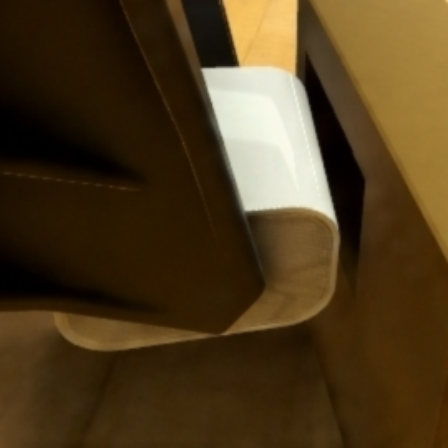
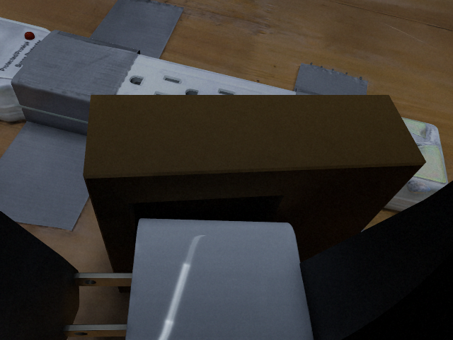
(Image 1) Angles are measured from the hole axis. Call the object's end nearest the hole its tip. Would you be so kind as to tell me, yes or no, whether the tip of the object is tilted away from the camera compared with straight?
No

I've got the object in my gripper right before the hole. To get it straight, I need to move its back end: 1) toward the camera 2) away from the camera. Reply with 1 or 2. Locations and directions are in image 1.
1

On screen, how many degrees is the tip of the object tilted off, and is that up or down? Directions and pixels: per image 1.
4.1°, down

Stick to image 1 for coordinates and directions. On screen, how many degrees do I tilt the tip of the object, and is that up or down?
4.1°, up

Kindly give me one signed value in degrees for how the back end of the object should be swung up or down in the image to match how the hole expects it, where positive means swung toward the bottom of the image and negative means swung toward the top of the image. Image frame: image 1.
+4.1°

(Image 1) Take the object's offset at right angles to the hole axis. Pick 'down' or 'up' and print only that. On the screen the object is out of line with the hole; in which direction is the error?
down

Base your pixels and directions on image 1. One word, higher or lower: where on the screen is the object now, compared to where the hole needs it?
lower

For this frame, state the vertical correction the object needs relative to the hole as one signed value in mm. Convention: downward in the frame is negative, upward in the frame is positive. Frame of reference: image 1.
+2.9 mm
